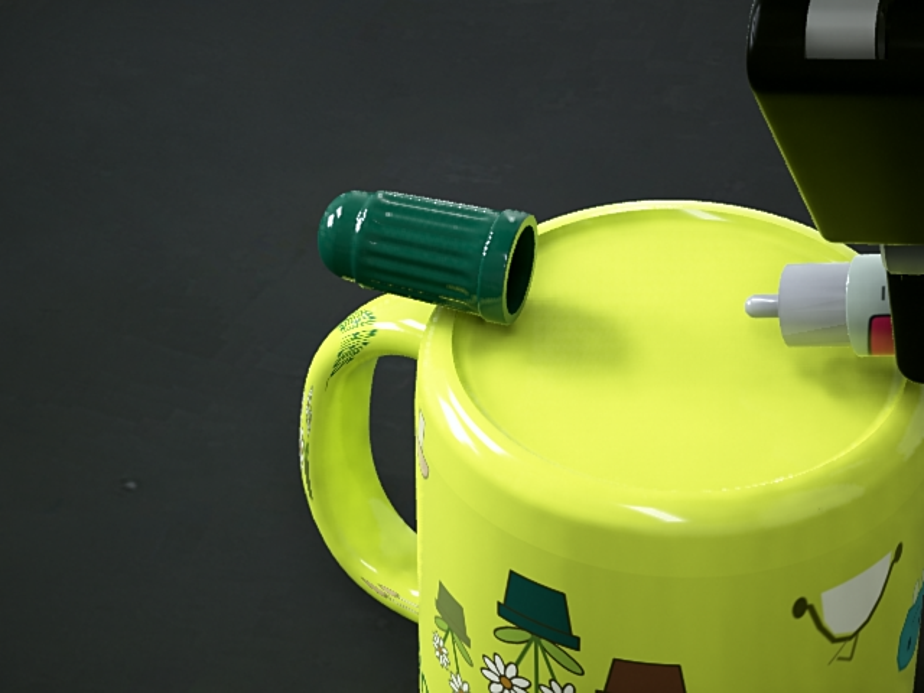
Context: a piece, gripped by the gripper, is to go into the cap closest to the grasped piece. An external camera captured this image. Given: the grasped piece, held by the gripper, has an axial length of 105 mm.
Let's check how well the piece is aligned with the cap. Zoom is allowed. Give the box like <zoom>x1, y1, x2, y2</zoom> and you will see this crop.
<zoom>360, 10, 880, 530</zoom>
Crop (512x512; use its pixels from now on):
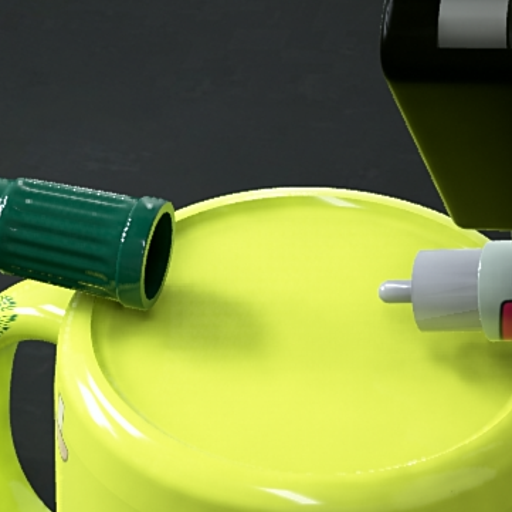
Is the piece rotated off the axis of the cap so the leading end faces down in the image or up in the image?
down
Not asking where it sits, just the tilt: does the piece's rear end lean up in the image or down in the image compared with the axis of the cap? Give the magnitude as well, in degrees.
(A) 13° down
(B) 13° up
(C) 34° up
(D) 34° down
B
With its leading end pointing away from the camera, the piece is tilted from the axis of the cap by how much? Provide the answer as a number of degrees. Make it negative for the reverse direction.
6
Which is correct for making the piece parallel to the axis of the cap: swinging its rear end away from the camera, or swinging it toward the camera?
away
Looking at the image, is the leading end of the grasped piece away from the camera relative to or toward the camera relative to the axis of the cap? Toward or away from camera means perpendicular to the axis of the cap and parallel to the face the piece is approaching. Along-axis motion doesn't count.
away
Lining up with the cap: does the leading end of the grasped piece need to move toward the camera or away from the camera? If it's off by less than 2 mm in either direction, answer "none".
toward
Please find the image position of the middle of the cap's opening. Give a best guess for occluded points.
[158, 255]
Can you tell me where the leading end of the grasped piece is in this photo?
[378, 292]
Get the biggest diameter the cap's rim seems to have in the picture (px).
89 px
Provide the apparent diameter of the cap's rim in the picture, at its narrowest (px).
23 px
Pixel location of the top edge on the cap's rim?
[167, 211]
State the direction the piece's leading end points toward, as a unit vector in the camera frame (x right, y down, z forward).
[-0.93, 0.02, 0.36]
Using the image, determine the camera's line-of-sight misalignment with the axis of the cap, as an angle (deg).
76°
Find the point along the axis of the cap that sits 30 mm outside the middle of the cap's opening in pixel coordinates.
[332, 292]
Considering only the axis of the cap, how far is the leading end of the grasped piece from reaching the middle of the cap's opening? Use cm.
3.66 cm
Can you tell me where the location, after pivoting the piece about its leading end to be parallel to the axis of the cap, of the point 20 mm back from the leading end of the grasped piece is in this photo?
[497, 317]
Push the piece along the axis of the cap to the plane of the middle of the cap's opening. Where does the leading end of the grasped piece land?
[166, 248]
